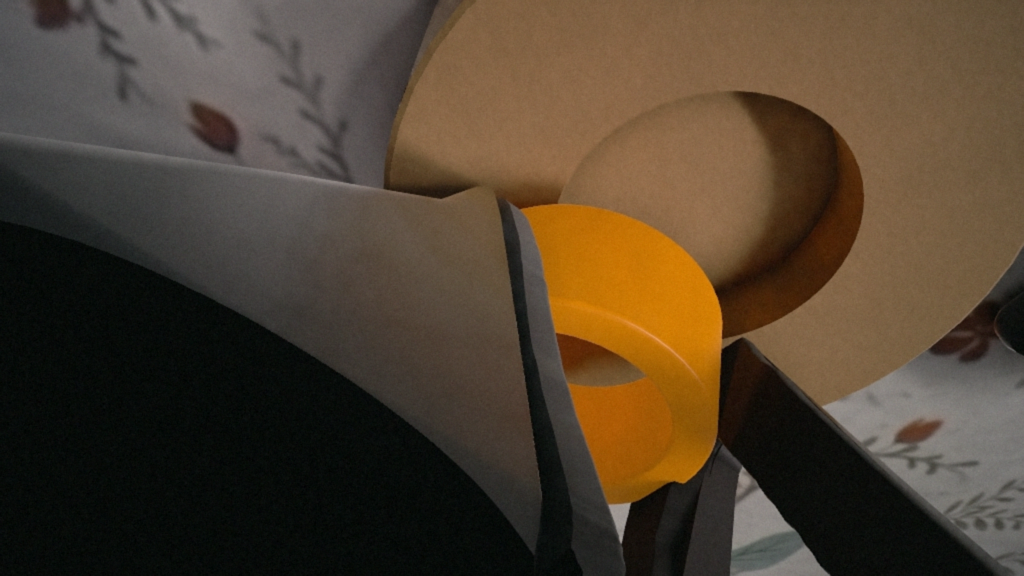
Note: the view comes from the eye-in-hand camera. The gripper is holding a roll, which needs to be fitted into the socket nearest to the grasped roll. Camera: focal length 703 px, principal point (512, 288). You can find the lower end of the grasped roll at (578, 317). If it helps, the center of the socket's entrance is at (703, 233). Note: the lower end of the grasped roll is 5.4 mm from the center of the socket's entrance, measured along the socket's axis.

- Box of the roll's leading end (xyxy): [447, 202, 721, 407]
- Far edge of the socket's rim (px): (713, 340)
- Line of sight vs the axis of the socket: 37°
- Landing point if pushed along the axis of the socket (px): (577, 292)
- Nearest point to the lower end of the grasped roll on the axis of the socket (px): (711, 258)
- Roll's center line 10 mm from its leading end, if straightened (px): (581, 369)

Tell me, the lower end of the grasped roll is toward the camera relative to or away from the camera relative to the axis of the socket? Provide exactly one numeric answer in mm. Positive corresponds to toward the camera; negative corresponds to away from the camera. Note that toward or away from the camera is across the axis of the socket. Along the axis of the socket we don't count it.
-6.5

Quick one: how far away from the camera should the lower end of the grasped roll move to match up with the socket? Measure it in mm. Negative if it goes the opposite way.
-6.5

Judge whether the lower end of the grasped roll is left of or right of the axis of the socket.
Left

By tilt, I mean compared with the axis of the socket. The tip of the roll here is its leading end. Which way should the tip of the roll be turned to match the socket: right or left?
Left

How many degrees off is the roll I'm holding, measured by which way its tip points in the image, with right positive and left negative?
12°
